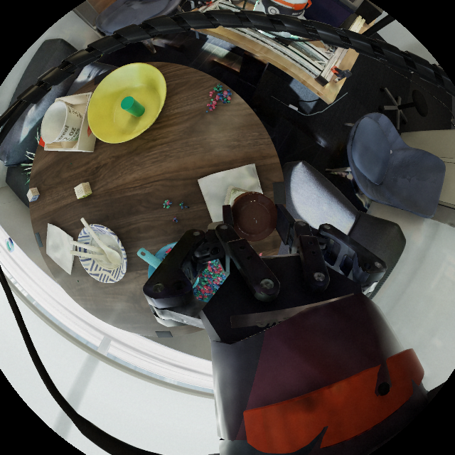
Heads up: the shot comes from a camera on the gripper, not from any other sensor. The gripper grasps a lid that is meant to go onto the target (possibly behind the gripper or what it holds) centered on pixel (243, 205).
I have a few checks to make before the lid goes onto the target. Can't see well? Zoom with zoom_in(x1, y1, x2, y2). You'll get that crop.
zoom_in(190, 160, 290, 260)
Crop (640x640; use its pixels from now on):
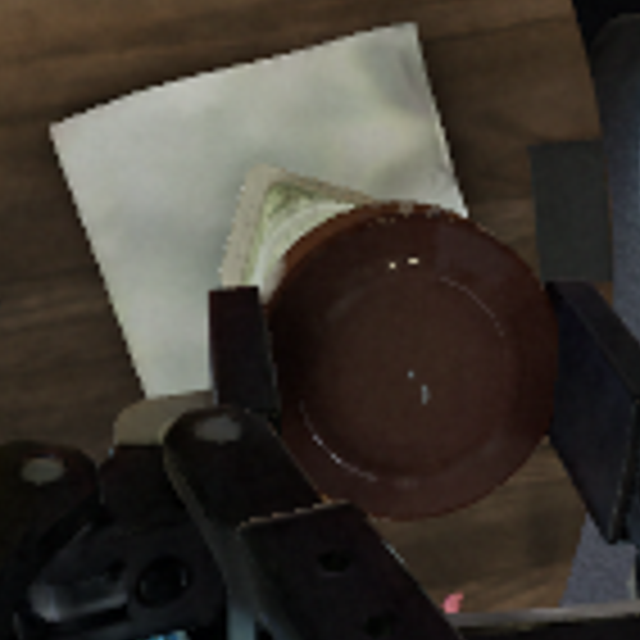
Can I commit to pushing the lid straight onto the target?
No. Move the lid 7.1 mm to the right and 8.7 mm toward the bottom of the picture. Then slide it straight on.
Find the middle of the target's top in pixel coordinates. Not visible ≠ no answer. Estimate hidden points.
(340,291)
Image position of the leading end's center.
(396,352)
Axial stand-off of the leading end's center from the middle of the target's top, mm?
Hard to tell from nearly end-on: probably 102 to 131 mm. A look from the side would settle it.
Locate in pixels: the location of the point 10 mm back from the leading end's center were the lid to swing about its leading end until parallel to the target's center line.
(410,367)
